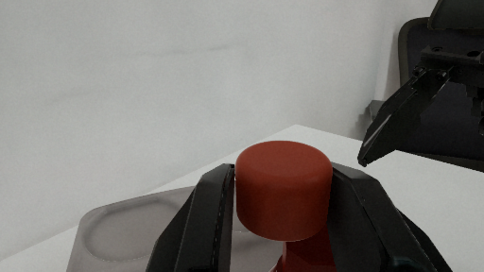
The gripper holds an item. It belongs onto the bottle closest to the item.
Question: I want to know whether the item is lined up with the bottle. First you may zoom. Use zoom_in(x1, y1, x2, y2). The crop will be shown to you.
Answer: zoom_in(160, 42, 390, 272)
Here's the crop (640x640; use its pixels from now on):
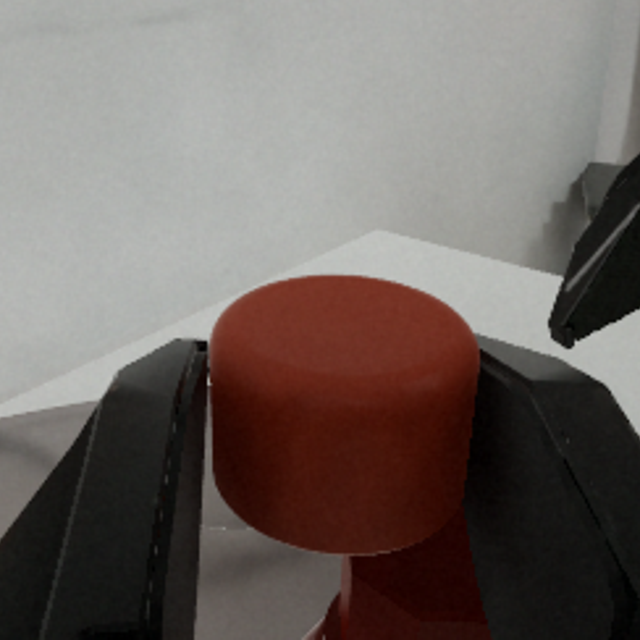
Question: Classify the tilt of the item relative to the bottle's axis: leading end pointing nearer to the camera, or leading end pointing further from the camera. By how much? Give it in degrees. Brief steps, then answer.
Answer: Leading end at [336, 467]
20 mm back along its center line: [342, 323]
If it were straight, that would be at [344, 321]
The difference has a component of 1.9 px nearer to the camera
At about 3.93 px/mm, that's 1.9 / 3.93 = 0.5 mm
Its back end leans asin(0.5 / 20) = 1° that way, so its leading end points further from the camera
=> further, 1°
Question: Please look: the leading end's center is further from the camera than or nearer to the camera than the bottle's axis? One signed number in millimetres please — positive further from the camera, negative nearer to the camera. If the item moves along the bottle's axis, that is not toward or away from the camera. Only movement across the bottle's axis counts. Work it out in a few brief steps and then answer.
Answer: Leading end at [336, 467], bottle at [444, 546]
Gap along the axis ≈ 8.9 mm
Pushed straight on, it lands at [333, 526]
Its miss has a component of 3.1 px further from the camera
Scale that way ≈ 5.36 px/mm
Offset = 3.1 / 5.36 = 0.6 mm
=> 0.6
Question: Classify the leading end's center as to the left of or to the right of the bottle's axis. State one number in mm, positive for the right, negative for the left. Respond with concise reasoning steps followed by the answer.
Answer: Leading end at [336, 467], bottle at [444, 546]
Gap along the axis ≈ 8.9 mm
Pushed straight on, it lands at [333, 526]
Its miss has a component of 112.4 px to the left
Scale that way ≈ 8.22 px/mm
Offset = 112.4 / 8.22 = 13.7 mm
=> -13.7
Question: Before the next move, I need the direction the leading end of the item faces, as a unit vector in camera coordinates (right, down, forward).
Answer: [0.02, 0.92, 0.40]
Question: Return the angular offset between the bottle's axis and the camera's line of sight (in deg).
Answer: 50°
